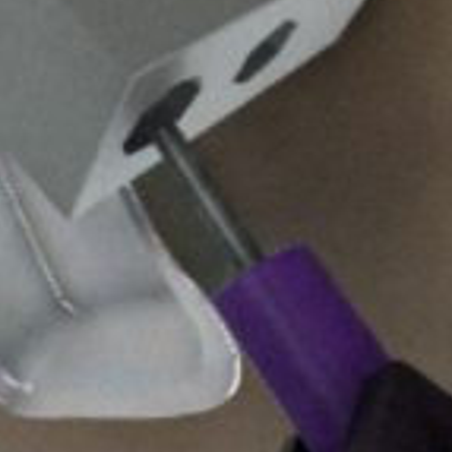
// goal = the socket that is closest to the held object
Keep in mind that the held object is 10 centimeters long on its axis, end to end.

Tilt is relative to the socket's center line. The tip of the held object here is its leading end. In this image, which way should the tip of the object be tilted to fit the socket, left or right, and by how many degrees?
Left, 10 degrees

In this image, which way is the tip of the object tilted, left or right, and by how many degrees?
Right, 10 degrees

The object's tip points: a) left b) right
b

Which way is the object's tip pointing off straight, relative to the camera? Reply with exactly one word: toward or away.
away

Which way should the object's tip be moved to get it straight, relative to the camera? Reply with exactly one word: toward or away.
toward

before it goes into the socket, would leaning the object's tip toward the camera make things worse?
no

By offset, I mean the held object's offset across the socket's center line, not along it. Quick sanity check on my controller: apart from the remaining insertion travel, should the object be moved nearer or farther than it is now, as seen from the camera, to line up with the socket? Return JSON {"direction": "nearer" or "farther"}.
{"direction": "farther"}

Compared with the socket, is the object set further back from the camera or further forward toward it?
Further forward

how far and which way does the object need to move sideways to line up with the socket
2.0 mm right

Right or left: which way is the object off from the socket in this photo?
It's off to the left.

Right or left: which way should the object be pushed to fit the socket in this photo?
It should be pushed to the right.
